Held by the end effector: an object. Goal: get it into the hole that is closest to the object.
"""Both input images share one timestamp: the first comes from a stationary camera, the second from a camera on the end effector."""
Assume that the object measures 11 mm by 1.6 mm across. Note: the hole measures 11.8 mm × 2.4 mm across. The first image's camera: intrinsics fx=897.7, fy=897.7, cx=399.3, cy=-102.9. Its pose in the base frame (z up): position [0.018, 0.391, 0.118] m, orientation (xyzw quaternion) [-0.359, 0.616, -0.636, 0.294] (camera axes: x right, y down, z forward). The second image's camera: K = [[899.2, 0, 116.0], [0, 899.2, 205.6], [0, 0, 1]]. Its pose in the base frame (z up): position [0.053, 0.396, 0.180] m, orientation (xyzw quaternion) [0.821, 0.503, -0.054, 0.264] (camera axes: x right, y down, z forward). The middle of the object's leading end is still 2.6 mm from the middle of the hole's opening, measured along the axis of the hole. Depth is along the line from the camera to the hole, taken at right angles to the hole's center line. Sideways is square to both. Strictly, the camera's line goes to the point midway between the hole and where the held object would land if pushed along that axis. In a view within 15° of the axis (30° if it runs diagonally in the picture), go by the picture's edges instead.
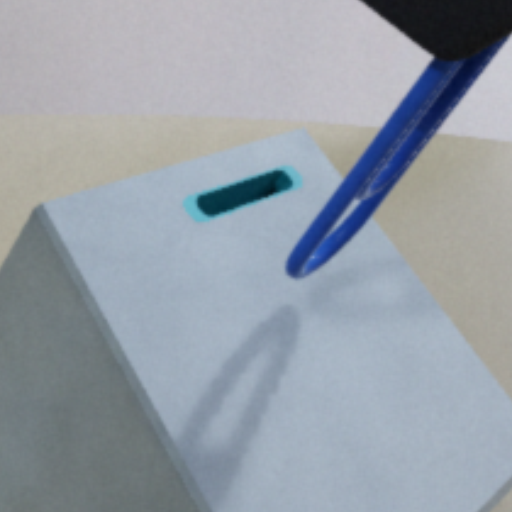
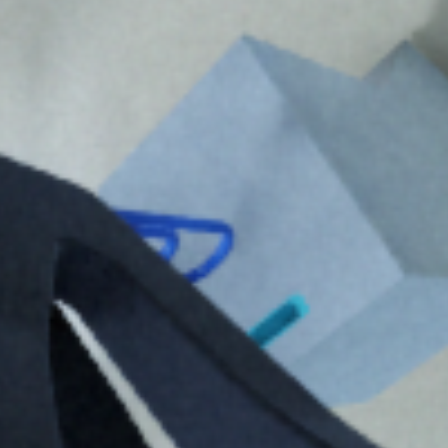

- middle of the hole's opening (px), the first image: [246, 191]
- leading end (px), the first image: [306, 268]
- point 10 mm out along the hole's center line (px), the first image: [297, 118]
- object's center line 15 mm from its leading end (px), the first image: [396, 149]
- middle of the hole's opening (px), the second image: [262, 334]
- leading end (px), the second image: [222, 257]
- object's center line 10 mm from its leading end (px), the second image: [169, 253]
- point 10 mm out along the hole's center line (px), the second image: [211, 335]
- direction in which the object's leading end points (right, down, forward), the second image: [0.68, 0.08, 0.73]
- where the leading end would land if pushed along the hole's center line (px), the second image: [234, 258]
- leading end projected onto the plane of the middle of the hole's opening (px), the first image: [292, 286]
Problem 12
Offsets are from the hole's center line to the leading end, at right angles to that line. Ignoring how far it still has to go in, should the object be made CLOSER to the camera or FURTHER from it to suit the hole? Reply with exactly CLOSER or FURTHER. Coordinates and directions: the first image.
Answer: FURTHER
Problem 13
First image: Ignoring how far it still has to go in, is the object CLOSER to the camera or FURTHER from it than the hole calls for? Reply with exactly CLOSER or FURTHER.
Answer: CLOSER
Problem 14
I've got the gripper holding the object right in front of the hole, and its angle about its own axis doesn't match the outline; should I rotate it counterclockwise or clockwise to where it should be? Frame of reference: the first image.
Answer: Rotate it 7° clockwise.
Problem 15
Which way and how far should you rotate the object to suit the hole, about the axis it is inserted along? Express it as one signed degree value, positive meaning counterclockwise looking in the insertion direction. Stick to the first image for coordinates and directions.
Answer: -7°
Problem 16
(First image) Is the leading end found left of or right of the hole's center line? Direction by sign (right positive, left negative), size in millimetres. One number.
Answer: 8.3
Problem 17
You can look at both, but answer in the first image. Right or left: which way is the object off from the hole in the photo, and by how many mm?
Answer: Right, 8.3 mm
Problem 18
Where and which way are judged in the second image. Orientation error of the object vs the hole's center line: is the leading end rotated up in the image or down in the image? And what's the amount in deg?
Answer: 1 degree up
